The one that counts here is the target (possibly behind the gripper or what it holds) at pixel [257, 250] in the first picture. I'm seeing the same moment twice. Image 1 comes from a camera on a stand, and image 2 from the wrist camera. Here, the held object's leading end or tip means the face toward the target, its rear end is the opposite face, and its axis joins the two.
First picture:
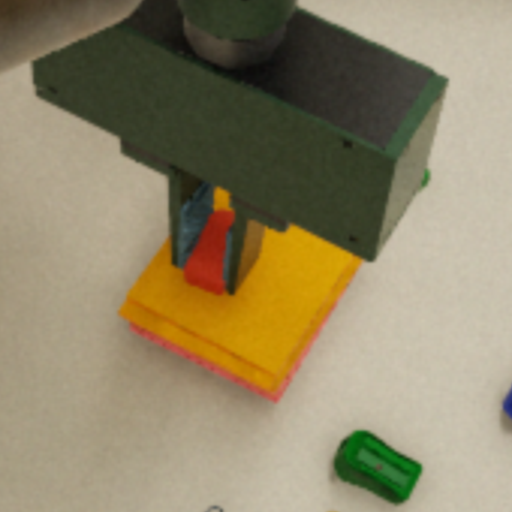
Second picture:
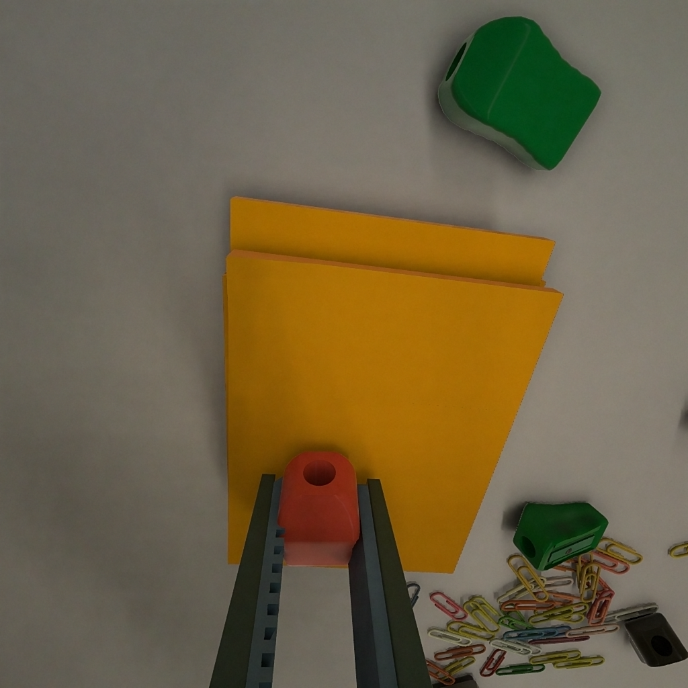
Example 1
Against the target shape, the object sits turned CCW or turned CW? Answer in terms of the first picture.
CCW
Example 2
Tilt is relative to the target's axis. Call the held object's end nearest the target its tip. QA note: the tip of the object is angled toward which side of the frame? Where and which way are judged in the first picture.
Right
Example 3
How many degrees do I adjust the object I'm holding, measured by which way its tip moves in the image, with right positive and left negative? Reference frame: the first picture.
-2°
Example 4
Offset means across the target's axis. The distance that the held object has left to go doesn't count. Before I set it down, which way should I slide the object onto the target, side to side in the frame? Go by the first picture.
Right
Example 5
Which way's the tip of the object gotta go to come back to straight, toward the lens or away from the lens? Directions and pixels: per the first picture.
Toward
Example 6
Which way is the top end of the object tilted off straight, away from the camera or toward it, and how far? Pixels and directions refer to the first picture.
Toward the camera, 4 degrees
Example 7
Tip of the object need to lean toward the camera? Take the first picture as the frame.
Yes
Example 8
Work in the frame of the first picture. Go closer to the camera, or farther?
Farther.
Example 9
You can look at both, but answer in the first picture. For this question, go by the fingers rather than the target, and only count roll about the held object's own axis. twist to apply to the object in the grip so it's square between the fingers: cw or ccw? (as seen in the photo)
cw
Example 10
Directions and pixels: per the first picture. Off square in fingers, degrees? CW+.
-5°
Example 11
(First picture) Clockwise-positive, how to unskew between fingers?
+5°
